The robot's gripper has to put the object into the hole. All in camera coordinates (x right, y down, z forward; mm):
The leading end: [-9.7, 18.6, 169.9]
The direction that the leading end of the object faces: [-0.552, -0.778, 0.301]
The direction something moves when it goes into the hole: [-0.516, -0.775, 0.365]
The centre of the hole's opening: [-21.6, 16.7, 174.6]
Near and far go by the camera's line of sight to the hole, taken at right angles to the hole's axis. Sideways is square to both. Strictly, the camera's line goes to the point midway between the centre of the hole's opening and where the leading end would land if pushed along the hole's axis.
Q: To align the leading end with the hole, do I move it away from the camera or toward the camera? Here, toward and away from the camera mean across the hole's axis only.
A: away
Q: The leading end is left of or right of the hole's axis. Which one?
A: right
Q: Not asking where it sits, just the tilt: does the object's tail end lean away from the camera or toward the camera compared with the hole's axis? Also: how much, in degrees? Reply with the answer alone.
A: away, 4°
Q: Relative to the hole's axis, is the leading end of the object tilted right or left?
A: left
